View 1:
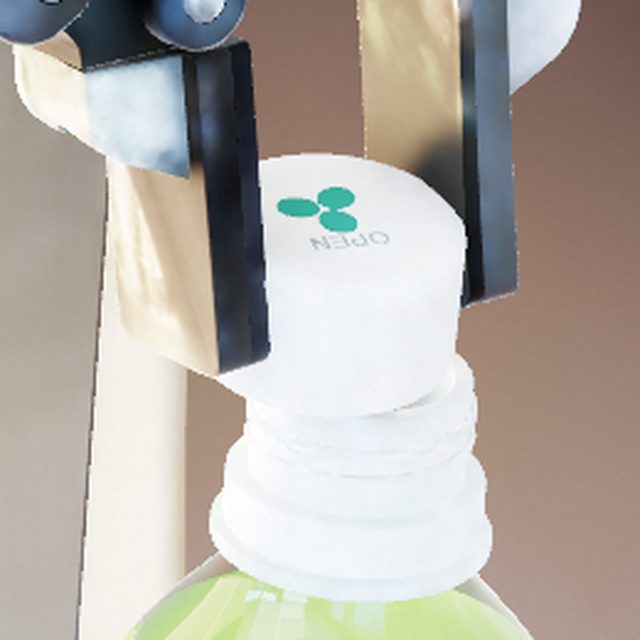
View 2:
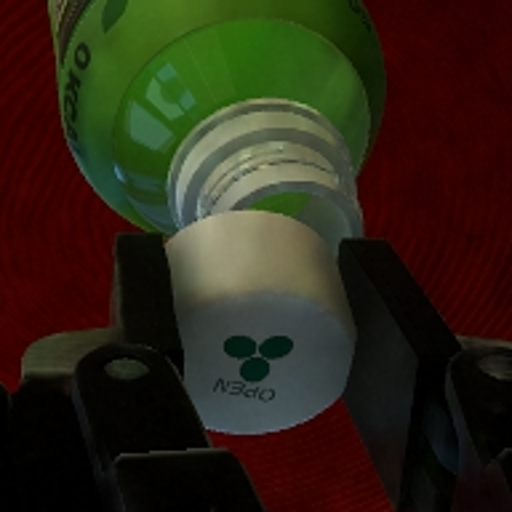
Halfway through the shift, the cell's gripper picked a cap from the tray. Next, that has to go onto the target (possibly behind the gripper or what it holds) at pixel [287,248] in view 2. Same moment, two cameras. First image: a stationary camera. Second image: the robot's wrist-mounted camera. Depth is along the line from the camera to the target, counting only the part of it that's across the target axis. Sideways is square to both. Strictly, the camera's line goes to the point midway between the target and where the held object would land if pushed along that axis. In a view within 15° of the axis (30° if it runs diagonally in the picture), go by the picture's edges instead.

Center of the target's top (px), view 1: [365, 369]
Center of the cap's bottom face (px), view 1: [320, 348]
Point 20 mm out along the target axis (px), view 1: [379, 210]
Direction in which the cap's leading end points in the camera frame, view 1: [-0.12, 0.84, 0.52]
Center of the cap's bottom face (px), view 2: [240, 283]
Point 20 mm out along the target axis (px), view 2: [319, 325]
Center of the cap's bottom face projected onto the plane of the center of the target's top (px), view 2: [234, 263]
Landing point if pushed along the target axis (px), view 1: [316, 391]

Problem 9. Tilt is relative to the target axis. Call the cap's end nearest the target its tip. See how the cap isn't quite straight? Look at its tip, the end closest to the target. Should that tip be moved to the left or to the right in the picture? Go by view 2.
Left

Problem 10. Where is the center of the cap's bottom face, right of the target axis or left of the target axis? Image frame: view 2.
Left

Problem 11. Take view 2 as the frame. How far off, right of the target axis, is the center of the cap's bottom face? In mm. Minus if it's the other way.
-8.7

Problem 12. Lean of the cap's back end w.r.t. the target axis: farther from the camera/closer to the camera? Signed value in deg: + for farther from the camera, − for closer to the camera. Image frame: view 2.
5

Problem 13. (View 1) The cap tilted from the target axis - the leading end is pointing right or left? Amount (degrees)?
Left, 1 degree

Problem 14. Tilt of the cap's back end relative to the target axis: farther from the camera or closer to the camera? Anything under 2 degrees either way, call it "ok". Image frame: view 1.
Closer
